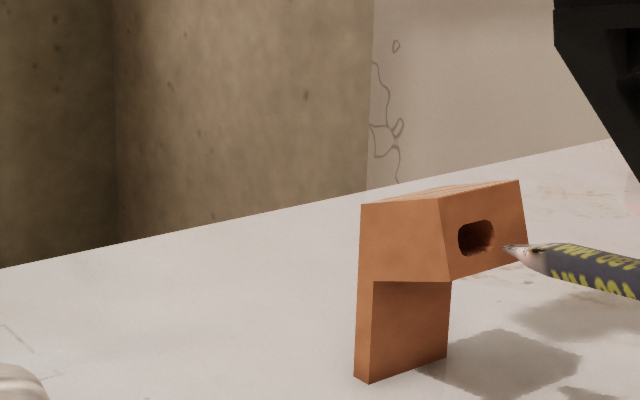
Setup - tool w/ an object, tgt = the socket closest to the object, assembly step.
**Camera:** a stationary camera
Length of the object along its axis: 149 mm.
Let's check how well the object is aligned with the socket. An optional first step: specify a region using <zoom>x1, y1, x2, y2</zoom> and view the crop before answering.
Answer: <zoom>390, 100, 640, 350</zoom>
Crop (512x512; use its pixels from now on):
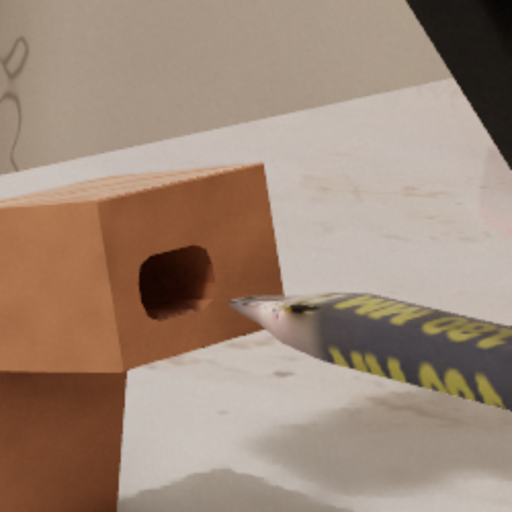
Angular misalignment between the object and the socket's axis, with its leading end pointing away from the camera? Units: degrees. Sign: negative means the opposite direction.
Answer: -2
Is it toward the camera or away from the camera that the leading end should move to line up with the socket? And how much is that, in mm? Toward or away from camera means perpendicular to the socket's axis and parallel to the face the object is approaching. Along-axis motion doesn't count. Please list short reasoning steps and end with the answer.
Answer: Leading end at [240, 301], socket at [177, 282]
Gap along the axis ≈ 4.1 mm
Pushed straight in, it lands at [219, 302]
Its miss has a component of 41.0 px away from the camera
Scale that way ≈ 5.11 px/mm
Offset = 41.0 / 5.11 = 8.0 mm
=> toward, 8.0 mm
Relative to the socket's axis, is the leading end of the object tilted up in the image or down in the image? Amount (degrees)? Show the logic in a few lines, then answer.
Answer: Leading end at [240, 301]
30 mm back along its center line: [418, 346]
If it were straight, that would be at [415, 297]
The difference has a component of 48.4 px down in the image
At about 7.88 px/mm, that's 48.4 / 7.88 = 6.1 mm
Its tail end leans asin(6.1 / 30) = 12° that way, so its leading end points up in the image
=> up, 12°
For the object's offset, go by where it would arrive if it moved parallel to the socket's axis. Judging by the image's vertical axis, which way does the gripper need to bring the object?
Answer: Up
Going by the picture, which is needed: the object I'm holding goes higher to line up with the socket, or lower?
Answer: higher
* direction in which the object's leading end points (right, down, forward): [-0.61, -0.15, 0.77]
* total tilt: 12°
